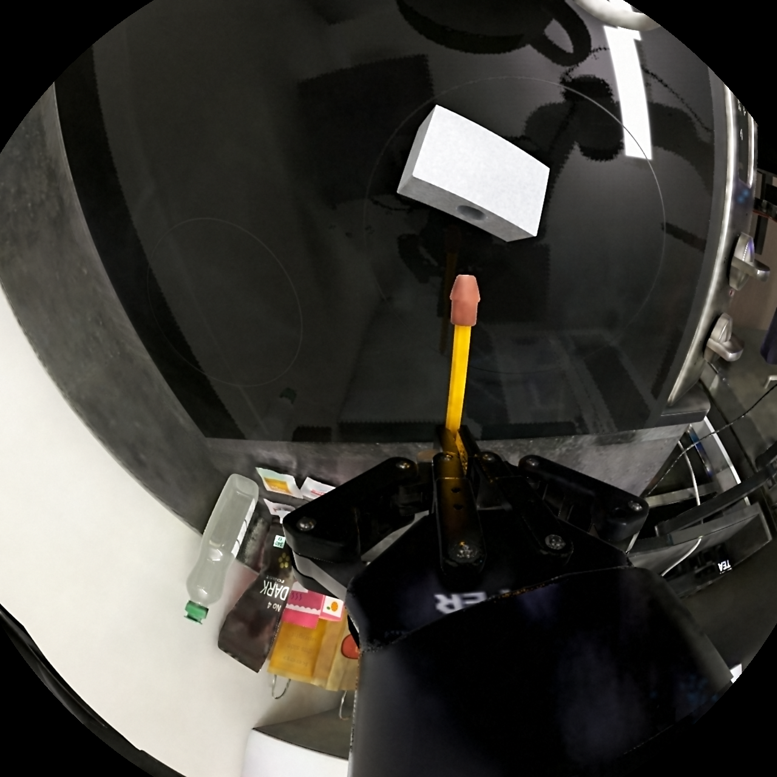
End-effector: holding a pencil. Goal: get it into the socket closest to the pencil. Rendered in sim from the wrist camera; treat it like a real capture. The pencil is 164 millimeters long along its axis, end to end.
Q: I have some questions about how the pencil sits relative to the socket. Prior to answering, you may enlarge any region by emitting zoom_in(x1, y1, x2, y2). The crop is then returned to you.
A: zoom_in(360, 180, 580, 400)
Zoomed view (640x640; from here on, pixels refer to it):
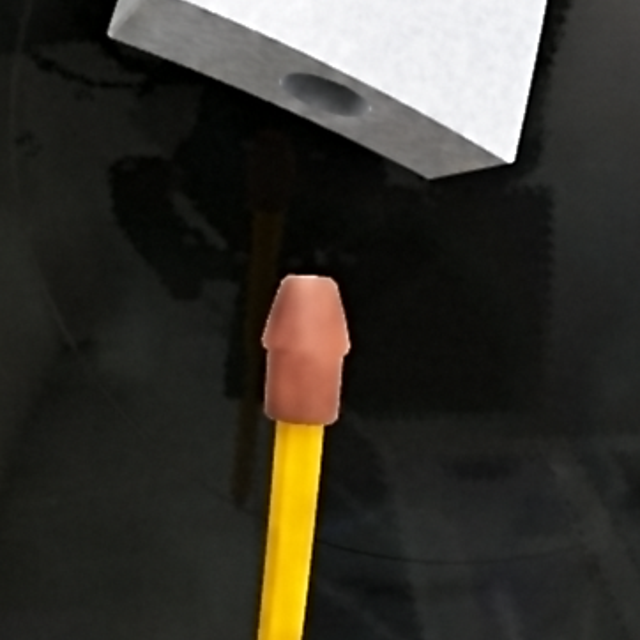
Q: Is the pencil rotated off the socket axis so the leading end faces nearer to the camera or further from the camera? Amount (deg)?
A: 15° nearer
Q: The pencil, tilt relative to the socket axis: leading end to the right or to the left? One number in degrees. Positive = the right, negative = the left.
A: -13
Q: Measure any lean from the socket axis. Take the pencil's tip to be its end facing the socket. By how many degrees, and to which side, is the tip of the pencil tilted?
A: 13° to the left
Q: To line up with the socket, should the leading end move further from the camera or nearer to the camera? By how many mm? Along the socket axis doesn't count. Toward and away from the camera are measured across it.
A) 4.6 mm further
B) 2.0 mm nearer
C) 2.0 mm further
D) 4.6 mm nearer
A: B
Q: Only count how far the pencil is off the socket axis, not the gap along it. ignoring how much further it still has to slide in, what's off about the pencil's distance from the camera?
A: it's too far
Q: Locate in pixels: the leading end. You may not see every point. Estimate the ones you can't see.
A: (309, 277)
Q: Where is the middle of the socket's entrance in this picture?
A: (325, 95)
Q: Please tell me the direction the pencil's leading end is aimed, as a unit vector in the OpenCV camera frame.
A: [0.01, -0.91, -0.42]
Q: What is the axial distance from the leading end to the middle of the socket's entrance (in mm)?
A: 29.4
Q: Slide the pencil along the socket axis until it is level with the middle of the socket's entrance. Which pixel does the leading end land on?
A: (356, 109)
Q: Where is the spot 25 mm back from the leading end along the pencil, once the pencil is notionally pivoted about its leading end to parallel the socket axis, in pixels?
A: (264, 430)
